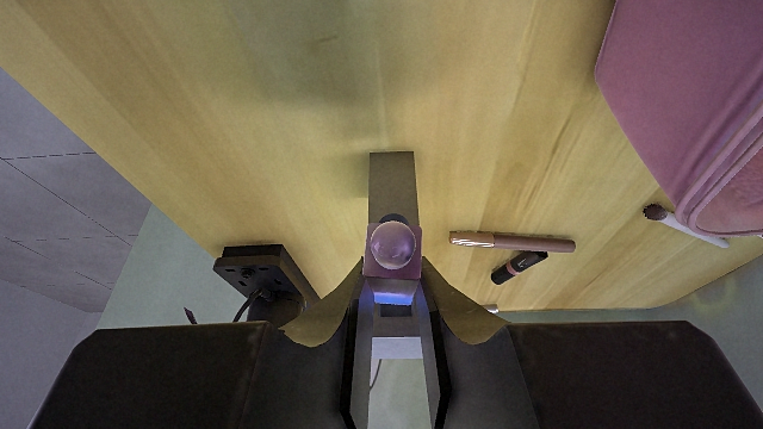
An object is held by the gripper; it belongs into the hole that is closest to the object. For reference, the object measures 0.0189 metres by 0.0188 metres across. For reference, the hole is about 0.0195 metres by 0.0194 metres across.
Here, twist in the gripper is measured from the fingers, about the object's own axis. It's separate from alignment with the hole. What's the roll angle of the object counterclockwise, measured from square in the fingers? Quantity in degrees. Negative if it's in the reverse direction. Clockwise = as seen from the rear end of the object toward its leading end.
-6
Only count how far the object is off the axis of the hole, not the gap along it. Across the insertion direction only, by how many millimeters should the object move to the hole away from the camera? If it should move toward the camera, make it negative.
-3 mm
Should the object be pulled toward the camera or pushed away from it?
pulled
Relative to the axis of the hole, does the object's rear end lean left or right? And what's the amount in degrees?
0°
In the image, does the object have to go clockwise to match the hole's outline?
No.
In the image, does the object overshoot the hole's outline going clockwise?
Yes.
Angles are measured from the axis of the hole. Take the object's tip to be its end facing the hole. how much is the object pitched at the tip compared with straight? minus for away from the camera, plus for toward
-12°
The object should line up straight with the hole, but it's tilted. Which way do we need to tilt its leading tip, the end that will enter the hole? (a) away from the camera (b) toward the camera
b
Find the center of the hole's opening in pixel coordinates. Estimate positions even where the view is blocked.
[395, 298]
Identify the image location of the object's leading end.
[393, 285]
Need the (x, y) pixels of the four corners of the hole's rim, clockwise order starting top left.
[377, 282], [412, 281], [414, 316], [377, 317]
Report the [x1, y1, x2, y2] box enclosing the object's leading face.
[374, 266, 412, 305]
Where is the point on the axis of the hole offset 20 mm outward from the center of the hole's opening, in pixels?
[395, 284]
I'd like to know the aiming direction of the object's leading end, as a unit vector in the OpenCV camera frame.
[0.04, 0.36, 0.93]
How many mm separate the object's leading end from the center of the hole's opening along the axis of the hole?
12 mm
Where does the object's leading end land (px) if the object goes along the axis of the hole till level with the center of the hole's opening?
[394, 294]
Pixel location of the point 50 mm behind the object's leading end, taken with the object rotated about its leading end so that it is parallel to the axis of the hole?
[391, 237]
